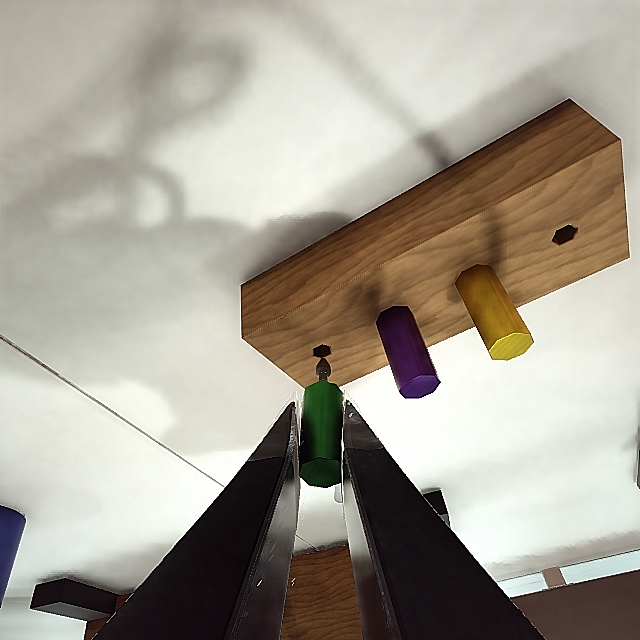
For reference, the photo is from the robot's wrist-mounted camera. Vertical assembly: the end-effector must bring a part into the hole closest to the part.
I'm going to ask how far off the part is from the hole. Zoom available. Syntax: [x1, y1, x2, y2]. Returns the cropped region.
[210, 320, 380, 490]
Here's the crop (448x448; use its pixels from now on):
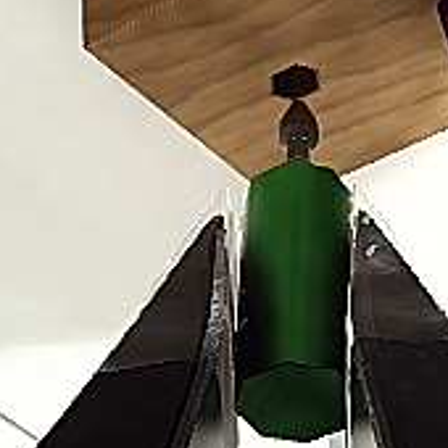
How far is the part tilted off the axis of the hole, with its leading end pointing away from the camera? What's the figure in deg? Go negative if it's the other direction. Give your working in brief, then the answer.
If it were straight, the part would be seen about 53° from end-on
It's seen about 39° from end-on
Its tail end leans 53 - 39 = 14° toward the camera, so its leading end points away from the camera
Answer: 14
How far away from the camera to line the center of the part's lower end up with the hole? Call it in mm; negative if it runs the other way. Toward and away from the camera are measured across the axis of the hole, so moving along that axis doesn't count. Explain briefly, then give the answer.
Leading end at (298, 104), hole at (295, 84)
Gap along the axis ≈ 6.1 mm
Pushed straight in, it lands at (291, 64)
Its miss has a component of 20.1 px toward the camera
Scale that way ≈ 5.1 px/mm
Offset = 20.1 / 5.1 = 3.9 mm
Answer: 3.9
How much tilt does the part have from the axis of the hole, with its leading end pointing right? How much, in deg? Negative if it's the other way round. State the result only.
6
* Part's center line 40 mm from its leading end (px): (296, 386)
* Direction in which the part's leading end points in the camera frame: [0.01, -0.56, 0.83]
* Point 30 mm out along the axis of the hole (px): (333, 302)
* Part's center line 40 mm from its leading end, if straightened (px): (355, 435)
